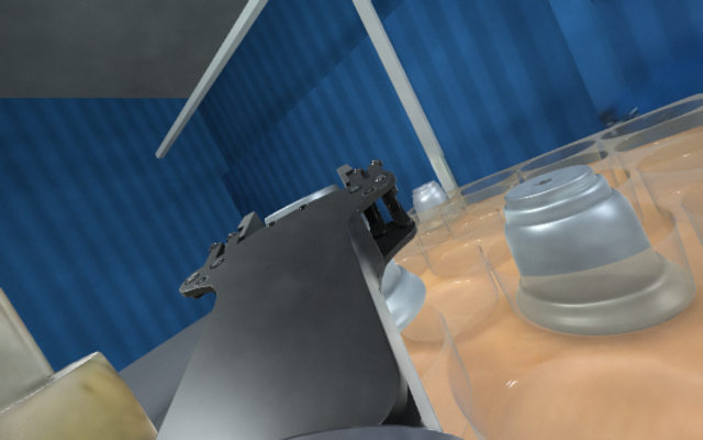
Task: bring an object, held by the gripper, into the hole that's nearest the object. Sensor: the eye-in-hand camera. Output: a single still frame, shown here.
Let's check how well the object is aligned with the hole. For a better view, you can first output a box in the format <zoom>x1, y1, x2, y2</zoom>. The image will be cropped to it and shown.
<zoom>170, 60, 550, 440</zoom>
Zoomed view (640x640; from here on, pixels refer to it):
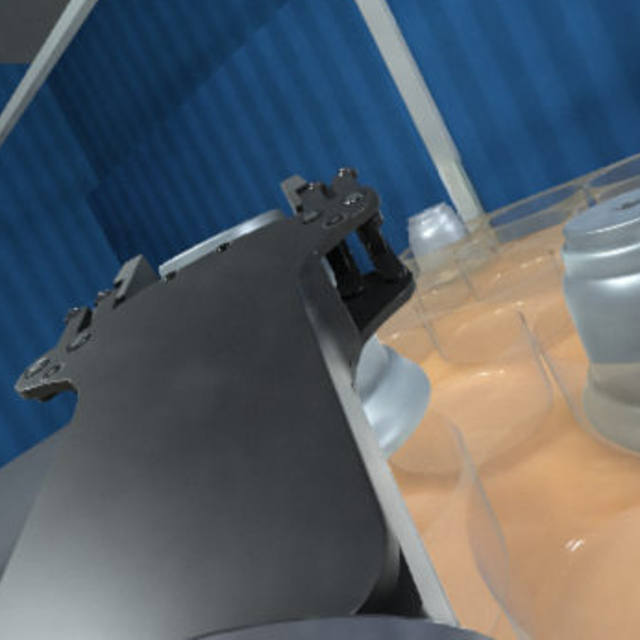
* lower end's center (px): (319, 430)
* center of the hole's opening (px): (331, 483)
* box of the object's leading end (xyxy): [209, 367, 432, 522]
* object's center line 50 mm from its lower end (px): (259, 315)
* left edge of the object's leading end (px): (209, 494)
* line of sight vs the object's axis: 67°
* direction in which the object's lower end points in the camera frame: [0.45, 0.89, 0.09]
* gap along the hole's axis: 16.7 mm
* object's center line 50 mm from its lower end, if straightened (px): (259, 315)
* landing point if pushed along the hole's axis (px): (338, 468)
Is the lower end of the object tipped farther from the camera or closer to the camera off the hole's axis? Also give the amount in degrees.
0°
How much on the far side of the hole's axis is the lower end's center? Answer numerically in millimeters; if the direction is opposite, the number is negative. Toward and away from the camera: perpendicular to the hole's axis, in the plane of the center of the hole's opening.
7.4
